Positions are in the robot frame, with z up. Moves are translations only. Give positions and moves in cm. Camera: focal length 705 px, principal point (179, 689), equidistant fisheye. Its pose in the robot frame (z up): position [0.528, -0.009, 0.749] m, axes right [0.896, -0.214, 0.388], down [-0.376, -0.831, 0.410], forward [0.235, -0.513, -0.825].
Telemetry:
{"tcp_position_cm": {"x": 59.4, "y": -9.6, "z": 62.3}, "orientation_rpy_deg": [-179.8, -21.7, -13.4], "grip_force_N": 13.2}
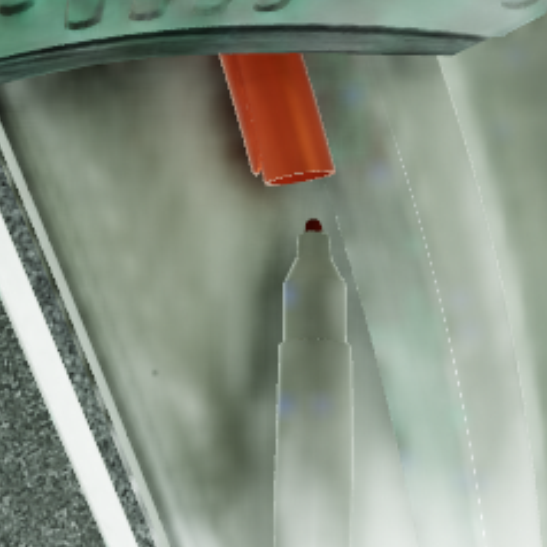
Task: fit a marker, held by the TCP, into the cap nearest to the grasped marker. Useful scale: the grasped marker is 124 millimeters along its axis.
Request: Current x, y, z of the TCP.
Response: {"x": 59.4, "y": -9.6, "z": 62.3}
